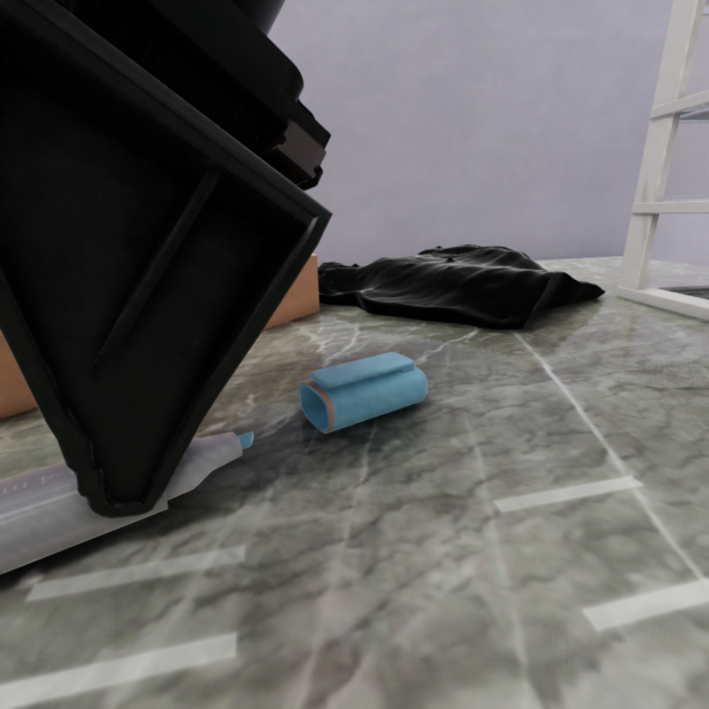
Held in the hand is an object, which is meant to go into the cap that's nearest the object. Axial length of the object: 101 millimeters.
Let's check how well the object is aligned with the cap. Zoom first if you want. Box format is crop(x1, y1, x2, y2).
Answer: crop(160, 270, 440, 550)
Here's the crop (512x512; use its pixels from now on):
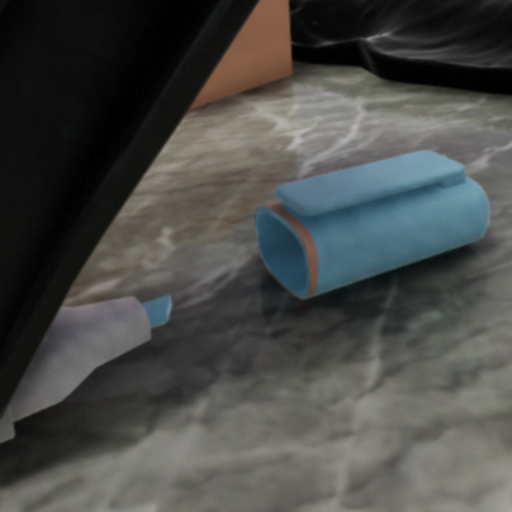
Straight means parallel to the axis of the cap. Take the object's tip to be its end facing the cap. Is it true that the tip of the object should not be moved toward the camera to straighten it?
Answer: No
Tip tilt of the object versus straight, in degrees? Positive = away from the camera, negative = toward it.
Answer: +3°
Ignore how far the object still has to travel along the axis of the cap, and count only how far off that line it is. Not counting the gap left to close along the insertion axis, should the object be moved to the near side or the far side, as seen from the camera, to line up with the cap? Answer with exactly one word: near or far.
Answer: far
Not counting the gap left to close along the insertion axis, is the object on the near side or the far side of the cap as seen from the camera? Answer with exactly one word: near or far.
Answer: near
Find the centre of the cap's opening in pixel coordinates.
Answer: [280, 251]
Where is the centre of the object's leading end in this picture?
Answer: [174, 303]
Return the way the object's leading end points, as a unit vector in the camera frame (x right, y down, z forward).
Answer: [0.81, -0.21, 0.54]
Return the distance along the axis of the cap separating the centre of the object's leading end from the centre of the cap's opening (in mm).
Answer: 24.1
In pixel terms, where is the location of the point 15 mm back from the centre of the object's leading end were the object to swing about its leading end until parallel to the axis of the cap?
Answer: [81, 332]
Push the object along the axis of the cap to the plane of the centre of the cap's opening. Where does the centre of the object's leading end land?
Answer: [302, 263]
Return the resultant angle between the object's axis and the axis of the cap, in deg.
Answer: 4
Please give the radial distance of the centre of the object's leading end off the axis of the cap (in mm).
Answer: 9.0
